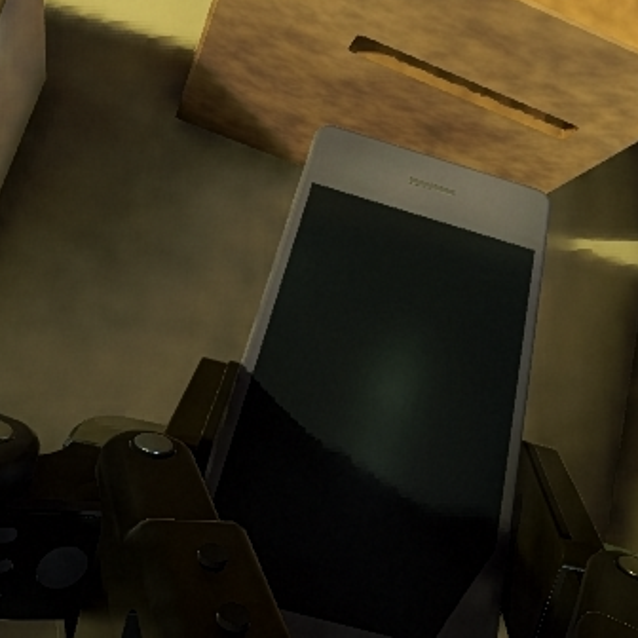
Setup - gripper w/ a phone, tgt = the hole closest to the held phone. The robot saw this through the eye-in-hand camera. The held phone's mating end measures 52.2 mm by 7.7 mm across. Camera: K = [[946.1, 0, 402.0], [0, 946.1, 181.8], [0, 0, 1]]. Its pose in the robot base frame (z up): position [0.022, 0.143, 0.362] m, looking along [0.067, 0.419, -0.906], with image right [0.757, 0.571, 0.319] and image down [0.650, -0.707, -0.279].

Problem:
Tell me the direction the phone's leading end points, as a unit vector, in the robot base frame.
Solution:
[-0.33, 0.91, -0.25]
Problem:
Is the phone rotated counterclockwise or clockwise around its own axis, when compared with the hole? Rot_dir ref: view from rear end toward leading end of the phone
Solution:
Counterclockwise
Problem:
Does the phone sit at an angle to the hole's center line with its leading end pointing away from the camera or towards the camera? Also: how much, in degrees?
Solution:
Away, 14°
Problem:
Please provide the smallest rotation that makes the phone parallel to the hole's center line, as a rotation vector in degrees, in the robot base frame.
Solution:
[14, 5, 1]
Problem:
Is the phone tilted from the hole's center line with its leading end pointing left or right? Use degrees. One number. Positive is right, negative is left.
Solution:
-3
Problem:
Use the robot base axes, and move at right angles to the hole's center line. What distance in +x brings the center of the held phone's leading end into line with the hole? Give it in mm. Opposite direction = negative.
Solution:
0.7
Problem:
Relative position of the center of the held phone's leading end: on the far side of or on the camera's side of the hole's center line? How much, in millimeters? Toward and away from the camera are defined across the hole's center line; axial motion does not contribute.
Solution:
Far side, 4.3 mm
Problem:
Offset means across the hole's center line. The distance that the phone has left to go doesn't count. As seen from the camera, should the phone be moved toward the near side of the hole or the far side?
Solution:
near
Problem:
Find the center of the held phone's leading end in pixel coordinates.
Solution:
[434, 164]
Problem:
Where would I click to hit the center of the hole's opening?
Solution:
[465, 89]
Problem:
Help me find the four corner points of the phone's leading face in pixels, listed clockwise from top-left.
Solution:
[325, 118], [551, 191], [537, 209], [318, 138]
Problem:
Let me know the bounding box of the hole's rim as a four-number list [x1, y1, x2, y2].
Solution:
[347, 33, 580, 140]
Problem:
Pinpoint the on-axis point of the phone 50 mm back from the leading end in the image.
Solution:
[388, 377]
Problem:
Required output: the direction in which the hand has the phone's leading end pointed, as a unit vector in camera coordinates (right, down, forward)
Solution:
[0.19, -0.79, 0.59]
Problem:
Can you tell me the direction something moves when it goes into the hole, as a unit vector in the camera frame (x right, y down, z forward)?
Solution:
[0.26, -0.89, 0.37]
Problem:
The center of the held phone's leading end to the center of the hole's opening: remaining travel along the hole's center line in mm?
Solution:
17.2 mm
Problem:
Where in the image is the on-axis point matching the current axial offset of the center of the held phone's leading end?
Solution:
[445, 159]
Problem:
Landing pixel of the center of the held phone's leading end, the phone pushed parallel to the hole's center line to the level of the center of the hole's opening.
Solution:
[454, 95]
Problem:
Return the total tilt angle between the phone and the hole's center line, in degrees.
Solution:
15°
